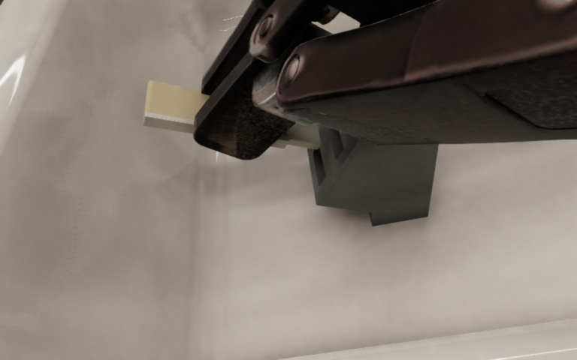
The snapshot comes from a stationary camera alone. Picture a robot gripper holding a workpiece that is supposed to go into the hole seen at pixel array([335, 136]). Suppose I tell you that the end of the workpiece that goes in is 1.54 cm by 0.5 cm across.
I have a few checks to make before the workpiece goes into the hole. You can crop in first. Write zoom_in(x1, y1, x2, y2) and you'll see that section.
zoom_in(150, 0, 400, 250)
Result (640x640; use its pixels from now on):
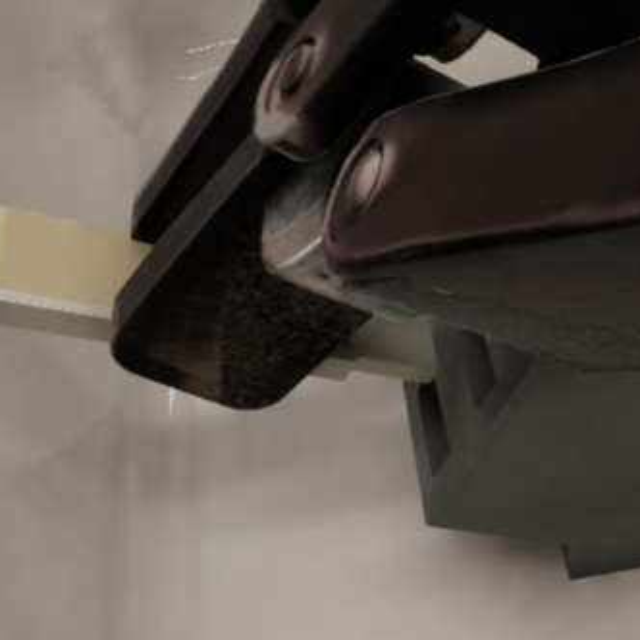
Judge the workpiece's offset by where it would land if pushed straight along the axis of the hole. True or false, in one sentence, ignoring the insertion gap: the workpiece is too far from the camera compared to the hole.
True, it is too far from the camera.
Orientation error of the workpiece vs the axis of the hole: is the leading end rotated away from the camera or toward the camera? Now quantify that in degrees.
away, 2°
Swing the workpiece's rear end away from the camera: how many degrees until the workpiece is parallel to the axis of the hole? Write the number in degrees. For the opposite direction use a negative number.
2
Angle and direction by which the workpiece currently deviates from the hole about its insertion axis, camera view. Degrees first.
4° clockwise
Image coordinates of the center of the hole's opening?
(475, 350)
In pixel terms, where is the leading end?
(428, 342)
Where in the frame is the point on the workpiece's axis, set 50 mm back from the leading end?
(39, 271)
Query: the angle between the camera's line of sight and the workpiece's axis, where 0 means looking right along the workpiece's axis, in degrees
67°
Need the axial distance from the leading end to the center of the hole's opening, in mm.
4.5 mm
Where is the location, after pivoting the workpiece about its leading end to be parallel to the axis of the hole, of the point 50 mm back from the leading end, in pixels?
(38, 267)
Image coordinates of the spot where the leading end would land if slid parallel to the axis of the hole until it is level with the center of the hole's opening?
(459, 347)
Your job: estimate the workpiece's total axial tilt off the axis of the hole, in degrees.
2°
